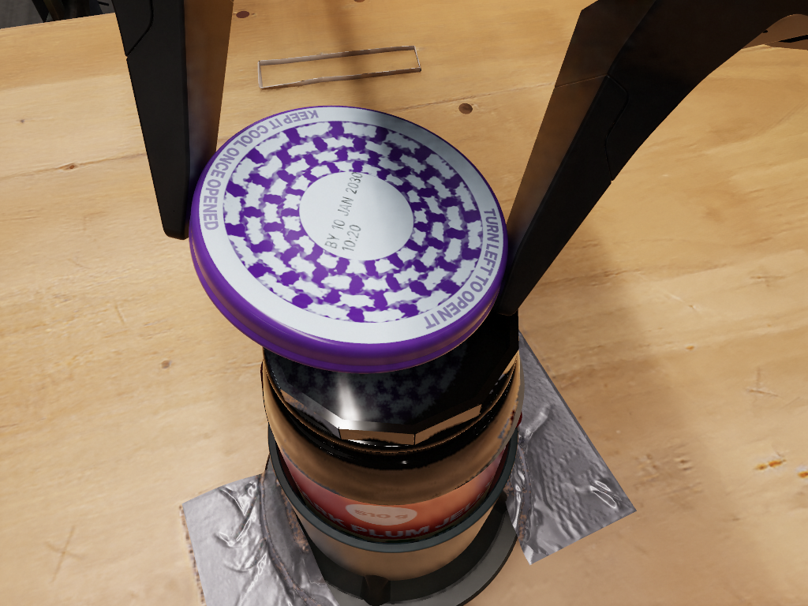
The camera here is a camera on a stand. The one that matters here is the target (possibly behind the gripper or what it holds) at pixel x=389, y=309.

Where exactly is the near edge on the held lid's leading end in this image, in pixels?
[360, 375]
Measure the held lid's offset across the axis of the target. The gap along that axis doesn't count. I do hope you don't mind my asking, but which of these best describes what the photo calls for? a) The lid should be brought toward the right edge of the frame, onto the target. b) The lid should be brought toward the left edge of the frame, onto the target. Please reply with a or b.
a
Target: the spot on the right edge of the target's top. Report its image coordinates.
[520, 299]
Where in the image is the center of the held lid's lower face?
[353, 234]
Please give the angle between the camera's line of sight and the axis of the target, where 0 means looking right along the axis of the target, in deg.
32°
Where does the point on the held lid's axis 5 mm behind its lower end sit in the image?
[356, 219]
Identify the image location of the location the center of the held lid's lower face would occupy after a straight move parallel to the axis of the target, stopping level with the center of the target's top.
[357, 275]
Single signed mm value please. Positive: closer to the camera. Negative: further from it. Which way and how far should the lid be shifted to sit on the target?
10
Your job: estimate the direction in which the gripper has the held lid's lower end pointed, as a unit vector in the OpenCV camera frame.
[-0.20, 0.54, 0.82]
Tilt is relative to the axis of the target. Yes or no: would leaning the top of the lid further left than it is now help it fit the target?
yes
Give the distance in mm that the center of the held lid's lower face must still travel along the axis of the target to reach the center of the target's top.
16 mm
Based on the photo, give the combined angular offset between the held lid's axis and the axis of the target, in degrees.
11°
